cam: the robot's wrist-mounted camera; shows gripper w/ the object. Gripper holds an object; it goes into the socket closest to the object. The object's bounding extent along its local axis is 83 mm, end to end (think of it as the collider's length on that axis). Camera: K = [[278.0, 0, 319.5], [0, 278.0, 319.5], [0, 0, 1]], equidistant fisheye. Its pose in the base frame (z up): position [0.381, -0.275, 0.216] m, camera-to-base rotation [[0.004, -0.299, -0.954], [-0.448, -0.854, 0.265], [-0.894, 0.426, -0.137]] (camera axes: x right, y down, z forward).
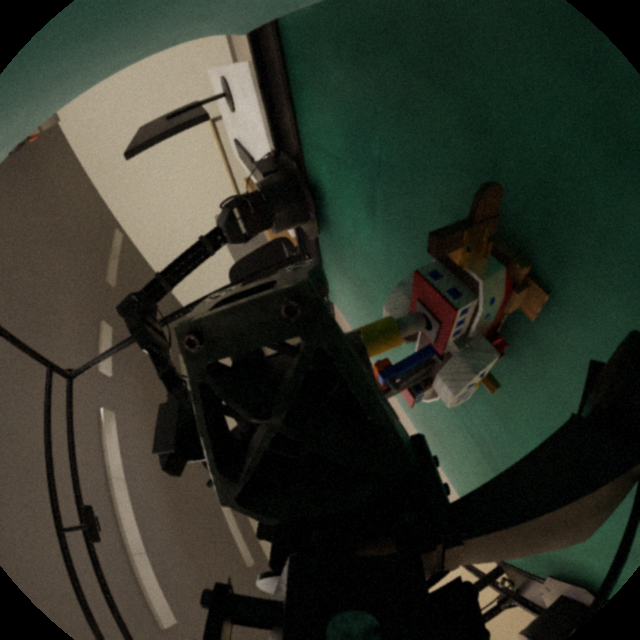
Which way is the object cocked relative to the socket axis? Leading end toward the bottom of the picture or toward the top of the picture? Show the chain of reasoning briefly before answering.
Leading end at (422, 319)
30 mm back along its center line: (384, 334)
If it were straight, that would be at (387, 338)
The difference has a component of 4.5 px toward the top of the picture
At about 1.47 px/mm, that's 4.5 / 1.47 = 3.1 mm
Its tail end leans asin(3.1 / 30) = 6° that way, so its leading end points toward the bottom of the picture
Answer: Down
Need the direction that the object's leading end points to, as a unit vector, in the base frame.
[0.13, -0.11, -0.98]
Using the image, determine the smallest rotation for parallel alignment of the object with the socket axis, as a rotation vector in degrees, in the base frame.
[7, 7, 0]
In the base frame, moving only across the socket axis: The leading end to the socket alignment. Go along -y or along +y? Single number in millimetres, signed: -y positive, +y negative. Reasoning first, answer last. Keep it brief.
Move toward the bottom of the picture ≈ 3.0 mm, along [-0.09, -1.00, 0.00]
Move to the far side ≈ 10.1 mm, along [-1.00, 0.09, 0.00]
y: 3.0 × -1.0 + 10.1 × 0.09 = -2.1 mm
Answer: 2.1
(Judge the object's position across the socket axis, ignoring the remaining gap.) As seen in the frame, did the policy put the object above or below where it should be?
Above
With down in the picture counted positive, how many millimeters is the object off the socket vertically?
-3.0 mm
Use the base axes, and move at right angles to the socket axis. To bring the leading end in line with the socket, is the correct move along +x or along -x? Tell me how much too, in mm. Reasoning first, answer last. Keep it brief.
Move toward the bottom of the picture ≈ 3.0 mm, along [-0.09, -1.00, 0.00]
Move to the far side ≈ 10.1 mm, along [-1.00, 0.09, 0.00]
x: 3.0 × -0.09 + 10.1 × -1.0 = -10.4 mm
Answer: -x, 10.4 mm
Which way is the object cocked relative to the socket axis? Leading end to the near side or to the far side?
Near side
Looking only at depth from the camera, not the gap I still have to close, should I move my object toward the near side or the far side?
Toward the far side.
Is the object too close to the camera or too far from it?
Too close
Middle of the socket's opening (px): (425, 321)
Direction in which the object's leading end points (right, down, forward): [0.93, -0.36, -0.02]
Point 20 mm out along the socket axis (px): (404, 333)
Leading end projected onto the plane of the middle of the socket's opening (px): (429, 315)
